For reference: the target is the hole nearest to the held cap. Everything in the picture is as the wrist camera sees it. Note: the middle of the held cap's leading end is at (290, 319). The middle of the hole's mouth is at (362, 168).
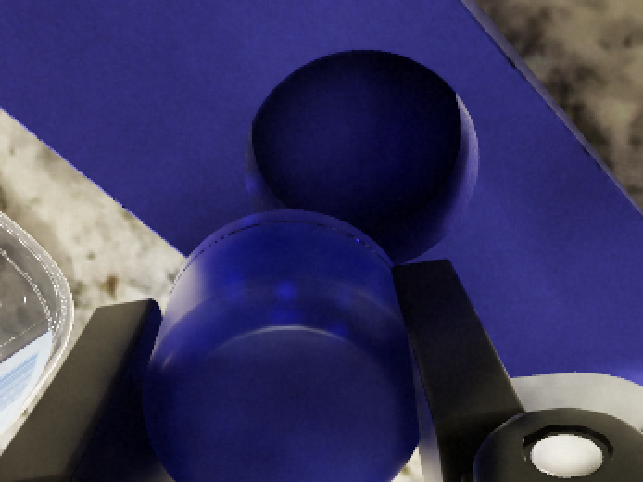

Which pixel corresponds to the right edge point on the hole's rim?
(478, 164)
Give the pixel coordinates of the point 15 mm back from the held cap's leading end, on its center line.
(288, 385)
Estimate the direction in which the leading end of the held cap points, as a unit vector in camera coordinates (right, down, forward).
[-0.09, -0.39, 0.92]
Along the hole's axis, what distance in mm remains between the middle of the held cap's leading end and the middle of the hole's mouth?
12.6 mm
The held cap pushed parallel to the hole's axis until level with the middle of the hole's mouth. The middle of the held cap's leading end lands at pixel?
(292, 272)
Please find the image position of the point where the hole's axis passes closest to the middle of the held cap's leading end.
(369, 205)
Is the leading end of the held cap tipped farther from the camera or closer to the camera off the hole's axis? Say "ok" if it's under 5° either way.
ok
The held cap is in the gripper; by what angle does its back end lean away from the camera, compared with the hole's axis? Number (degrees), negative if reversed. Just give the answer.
-4
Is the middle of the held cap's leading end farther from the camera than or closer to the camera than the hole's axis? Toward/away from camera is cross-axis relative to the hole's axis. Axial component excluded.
farther
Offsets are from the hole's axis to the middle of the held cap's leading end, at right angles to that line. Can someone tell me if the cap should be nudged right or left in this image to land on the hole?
It should be nudged right.
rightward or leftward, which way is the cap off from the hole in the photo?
leftward
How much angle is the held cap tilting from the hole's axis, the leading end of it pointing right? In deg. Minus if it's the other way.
-1
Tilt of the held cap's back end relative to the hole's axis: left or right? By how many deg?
1° right
